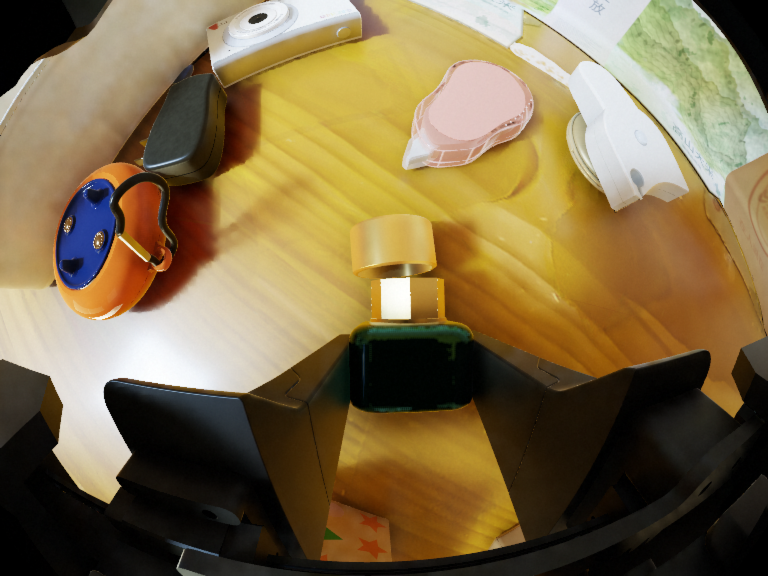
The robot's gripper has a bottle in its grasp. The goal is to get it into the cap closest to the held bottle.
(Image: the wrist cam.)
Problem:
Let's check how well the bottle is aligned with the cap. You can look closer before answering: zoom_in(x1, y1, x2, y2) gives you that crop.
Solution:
zoom_in(310, 220, 520, 430)
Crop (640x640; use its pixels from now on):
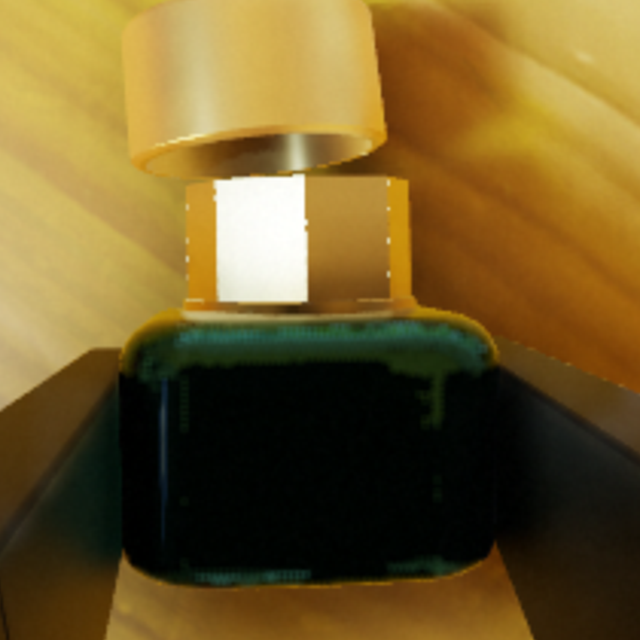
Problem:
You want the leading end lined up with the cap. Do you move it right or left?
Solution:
Left
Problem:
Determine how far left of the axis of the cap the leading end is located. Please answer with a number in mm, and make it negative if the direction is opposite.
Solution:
-4.2
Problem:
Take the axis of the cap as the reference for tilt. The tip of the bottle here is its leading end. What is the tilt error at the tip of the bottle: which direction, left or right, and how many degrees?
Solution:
Right, 5°
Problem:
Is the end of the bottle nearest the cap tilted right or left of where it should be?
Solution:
right
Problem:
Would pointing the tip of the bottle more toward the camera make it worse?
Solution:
Yes
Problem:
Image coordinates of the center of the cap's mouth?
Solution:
(259, 157)
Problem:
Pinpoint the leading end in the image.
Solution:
(297, 180)
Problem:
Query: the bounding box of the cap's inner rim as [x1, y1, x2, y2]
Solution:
[146, 132, 370, 177]
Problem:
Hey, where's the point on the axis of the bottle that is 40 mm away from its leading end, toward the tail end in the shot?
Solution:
(300, 523)
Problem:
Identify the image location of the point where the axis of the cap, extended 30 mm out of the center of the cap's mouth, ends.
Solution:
(283, 410)
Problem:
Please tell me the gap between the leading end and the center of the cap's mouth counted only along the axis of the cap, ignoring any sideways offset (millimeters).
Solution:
3.7 mm
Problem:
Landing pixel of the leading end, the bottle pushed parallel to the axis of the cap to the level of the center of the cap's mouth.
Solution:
(294, 148)
